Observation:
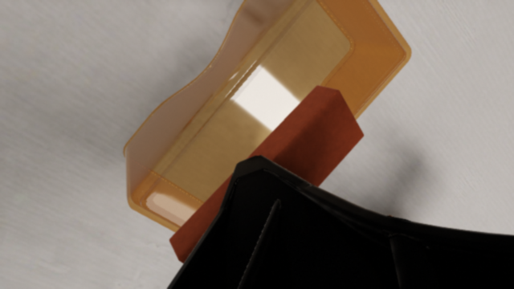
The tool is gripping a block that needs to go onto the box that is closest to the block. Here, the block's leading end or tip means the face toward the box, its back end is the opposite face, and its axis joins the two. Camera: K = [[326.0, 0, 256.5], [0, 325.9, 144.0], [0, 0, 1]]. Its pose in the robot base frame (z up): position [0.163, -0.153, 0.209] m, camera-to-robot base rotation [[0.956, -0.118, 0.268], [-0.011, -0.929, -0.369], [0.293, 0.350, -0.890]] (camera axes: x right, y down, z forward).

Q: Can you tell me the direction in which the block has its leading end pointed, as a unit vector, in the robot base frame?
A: [-0.21, -0.02, -0.98]
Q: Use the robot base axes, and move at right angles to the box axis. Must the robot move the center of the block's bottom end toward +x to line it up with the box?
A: yes
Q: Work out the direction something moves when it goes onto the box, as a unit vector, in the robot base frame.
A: [0.00, 0.00, -1.00]
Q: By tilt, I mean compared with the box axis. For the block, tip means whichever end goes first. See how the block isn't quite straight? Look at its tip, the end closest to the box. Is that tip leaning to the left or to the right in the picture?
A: Left
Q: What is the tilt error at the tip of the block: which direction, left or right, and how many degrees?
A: Left, 12°
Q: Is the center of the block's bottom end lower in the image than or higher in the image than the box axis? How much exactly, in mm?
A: lower, 16.2 mm
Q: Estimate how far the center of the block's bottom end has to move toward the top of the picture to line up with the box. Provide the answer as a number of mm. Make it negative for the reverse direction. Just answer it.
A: +16.2
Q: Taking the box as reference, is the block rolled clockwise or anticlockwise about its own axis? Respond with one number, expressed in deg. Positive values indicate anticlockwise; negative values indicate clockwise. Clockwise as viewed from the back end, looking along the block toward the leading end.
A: -9
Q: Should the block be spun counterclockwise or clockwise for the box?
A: Counterclockwise
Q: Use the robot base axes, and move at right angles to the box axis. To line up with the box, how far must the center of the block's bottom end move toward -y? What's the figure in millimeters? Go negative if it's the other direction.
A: -16.0
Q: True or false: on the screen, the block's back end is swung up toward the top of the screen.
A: True
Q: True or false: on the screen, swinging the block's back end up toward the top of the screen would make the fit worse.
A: True
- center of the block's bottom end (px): (264, 177)
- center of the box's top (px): (280, 127)
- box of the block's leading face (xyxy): [167, 83, 343, 270]
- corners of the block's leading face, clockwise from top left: (316, 83), (343, 127), (212, 270), (167, 239)
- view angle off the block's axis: 39°
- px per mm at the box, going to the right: 1.9
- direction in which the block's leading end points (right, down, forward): [-0.49, -0.30, 0.82]
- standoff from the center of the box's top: 18.6 mm
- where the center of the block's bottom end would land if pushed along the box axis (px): (252, 161)
